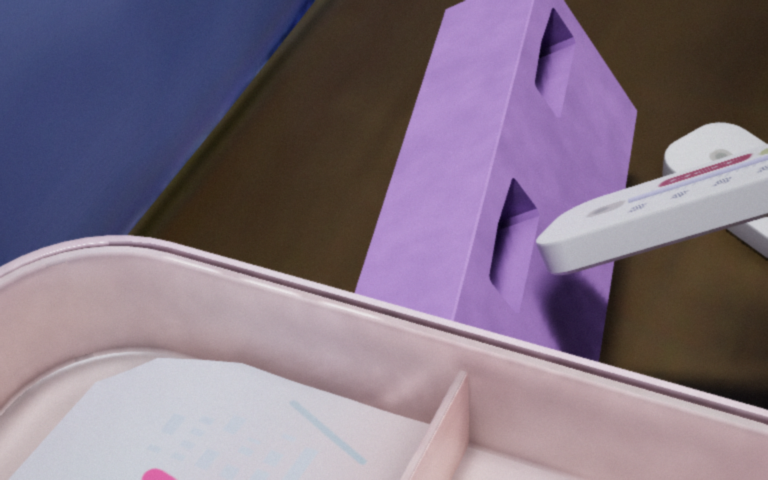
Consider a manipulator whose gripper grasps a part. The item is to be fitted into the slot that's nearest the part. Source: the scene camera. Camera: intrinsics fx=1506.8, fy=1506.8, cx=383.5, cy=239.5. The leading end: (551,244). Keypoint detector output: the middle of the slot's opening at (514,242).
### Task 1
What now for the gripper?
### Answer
Turn the part 24.3 degrees counterclockwise, as seen from its back end. Shift the part 3.2 mm up in the image. Then slide it straight in.
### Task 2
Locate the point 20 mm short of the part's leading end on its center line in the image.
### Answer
(628,221)
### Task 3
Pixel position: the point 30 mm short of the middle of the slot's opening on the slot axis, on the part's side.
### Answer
(627,204)
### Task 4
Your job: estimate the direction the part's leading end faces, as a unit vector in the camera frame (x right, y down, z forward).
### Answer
[-0.82, 0.27, 0.51]
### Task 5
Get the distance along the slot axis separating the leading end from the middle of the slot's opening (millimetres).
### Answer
8.2
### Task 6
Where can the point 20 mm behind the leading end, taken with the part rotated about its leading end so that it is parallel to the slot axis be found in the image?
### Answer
(627,219)
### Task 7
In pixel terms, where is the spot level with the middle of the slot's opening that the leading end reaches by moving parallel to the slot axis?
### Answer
(521,254)
